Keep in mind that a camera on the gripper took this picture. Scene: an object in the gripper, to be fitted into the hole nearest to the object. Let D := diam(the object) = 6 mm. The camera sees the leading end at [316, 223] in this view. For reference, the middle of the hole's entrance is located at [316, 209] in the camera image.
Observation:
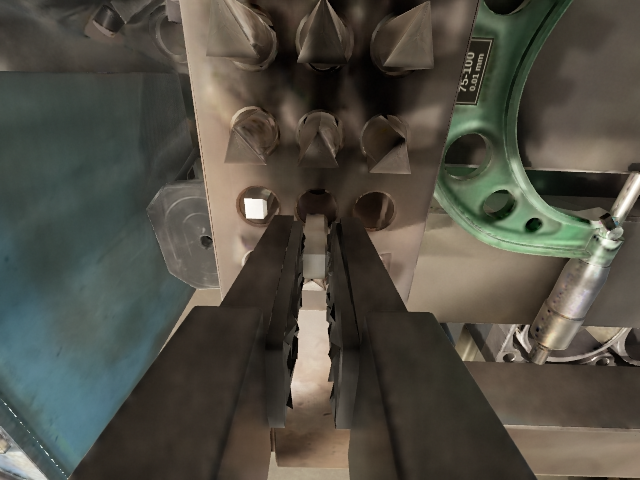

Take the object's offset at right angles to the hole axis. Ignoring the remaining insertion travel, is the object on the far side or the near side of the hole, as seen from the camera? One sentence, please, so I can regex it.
It is on the far side.
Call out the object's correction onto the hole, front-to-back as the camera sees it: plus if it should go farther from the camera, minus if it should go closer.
-3.9 mm
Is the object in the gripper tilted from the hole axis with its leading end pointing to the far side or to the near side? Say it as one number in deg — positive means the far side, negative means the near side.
5
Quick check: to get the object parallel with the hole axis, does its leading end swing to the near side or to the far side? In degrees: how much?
5 deg to the near side
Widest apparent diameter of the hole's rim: 41 px
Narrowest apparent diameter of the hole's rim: 38 px
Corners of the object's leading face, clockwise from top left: [306, 213], [327, 213], [326, 232], [306, 232]
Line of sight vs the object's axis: 21 deg
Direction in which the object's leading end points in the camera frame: [0.00, -0.40, 0.91]
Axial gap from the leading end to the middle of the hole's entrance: 0.9 mm
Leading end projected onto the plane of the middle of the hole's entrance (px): [317, 221]
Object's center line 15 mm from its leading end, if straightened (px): [315, 248]
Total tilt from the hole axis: 5 deg
